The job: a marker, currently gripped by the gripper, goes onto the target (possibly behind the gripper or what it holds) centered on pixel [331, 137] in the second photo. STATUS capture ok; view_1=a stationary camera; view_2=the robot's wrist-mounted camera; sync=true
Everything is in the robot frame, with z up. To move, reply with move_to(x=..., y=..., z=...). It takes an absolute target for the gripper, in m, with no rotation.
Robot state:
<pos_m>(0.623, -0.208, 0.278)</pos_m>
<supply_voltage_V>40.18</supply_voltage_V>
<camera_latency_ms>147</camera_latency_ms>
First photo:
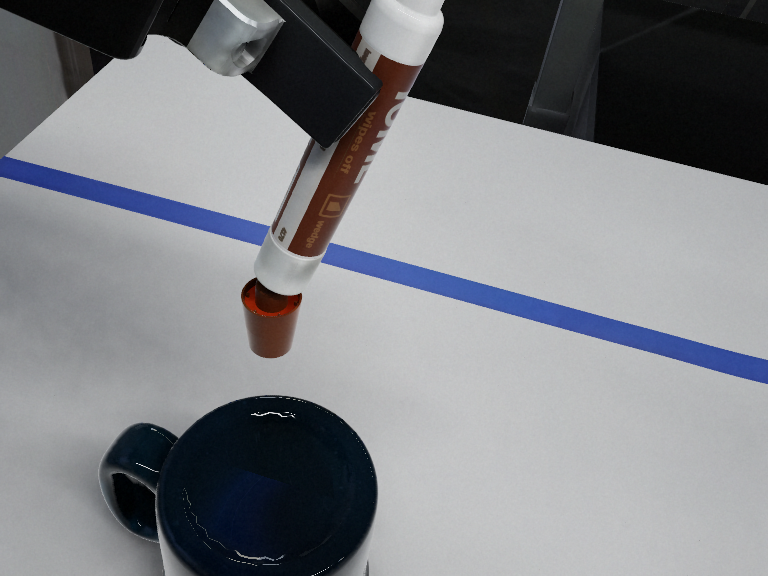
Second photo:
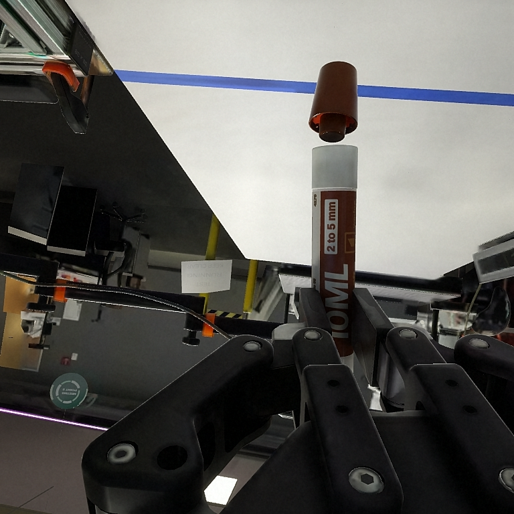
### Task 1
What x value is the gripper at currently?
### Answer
0.623
